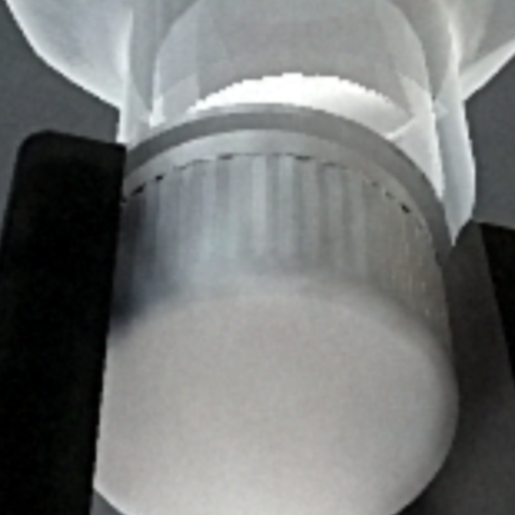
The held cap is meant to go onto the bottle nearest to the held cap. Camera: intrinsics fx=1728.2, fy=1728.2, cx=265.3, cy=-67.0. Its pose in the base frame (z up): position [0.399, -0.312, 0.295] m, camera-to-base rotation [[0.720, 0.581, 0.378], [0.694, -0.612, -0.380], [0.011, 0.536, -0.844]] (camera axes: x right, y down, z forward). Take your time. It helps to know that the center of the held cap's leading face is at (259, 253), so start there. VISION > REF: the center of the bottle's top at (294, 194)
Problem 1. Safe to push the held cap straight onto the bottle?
No. Shift the held cap 2.7 mm to the right. Then push it straight on.

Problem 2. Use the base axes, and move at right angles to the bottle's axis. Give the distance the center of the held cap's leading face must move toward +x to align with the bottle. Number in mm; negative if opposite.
1.9

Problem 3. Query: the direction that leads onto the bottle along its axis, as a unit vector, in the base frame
[0.00, 0.00, -1.00]

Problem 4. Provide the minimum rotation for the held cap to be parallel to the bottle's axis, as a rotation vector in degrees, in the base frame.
[1, 1, 0]

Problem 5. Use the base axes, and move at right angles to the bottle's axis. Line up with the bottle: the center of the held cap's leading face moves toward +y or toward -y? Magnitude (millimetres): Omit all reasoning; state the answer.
1.9 mm +y

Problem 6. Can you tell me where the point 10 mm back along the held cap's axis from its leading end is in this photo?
(260, 354)

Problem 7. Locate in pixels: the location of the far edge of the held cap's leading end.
(263, 391)

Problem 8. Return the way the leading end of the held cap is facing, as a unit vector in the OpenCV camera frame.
[-0.01, -0.51, 0.86]

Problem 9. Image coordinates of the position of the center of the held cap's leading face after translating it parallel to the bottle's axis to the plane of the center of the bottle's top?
(258, 195)

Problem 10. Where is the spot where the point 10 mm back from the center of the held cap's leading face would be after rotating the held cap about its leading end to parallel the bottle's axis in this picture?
(260, 357)
